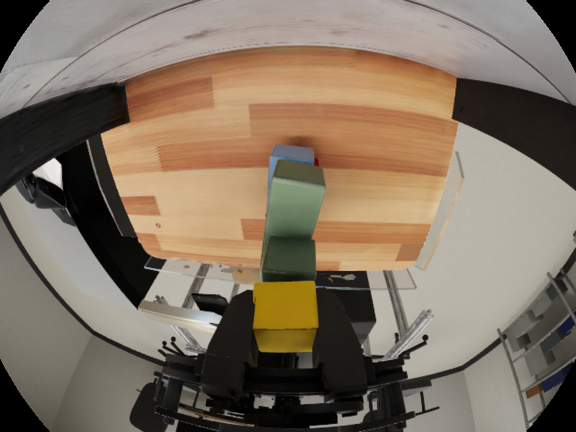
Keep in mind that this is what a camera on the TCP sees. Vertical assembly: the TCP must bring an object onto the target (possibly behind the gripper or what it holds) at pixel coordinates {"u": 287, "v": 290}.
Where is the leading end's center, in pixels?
(286, 297)
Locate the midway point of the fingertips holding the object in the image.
(285, 301)
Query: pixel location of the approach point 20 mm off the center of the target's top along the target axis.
(284, 321)
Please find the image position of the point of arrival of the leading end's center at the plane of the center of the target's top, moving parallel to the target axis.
(287, 288)
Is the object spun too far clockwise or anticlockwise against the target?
anticlockwise
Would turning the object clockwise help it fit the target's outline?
Yes.
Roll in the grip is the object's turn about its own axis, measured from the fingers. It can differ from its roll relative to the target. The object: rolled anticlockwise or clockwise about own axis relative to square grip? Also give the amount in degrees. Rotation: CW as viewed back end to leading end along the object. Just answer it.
Anticlockwise, 4°
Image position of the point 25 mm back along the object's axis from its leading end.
(285, 340)
